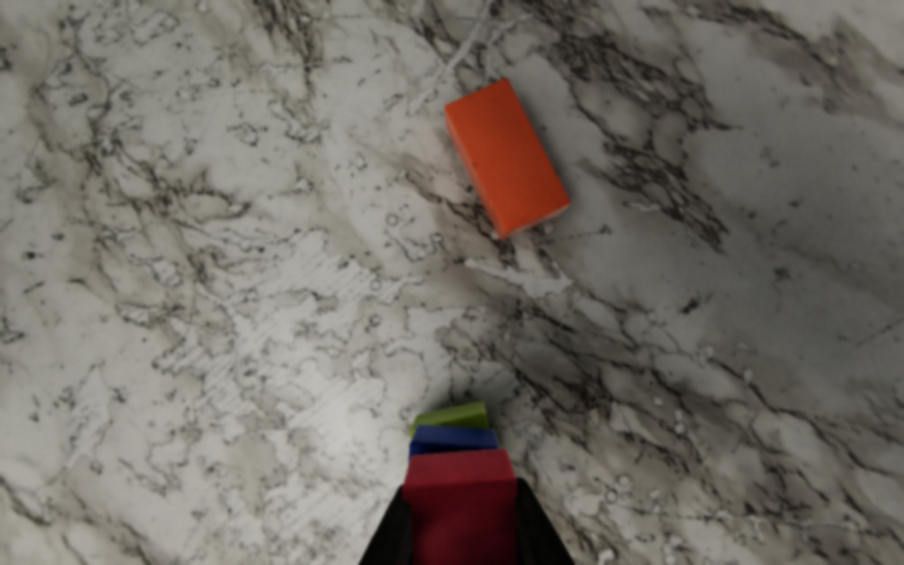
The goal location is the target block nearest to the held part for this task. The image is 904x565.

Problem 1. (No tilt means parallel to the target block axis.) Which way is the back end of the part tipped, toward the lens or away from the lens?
Away from the lens
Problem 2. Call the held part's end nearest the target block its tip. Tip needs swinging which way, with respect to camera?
Away from the camera.
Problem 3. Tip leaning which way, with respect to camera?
Toward the camera.
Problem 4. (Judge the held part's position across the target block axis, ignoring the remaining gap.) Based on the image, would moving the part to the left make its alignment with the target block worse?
No
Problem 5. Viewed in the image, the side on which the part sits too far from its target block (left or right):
Right
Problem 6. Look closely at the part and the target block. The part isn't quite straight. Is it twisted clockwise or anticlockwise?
anticlockwise
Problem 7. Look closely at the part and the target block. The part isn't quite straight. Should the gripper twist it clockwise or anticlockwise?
clockwise
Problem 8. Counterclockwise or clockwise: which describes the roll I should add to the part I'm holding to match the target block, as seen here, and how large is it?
Clockwise, 8°.
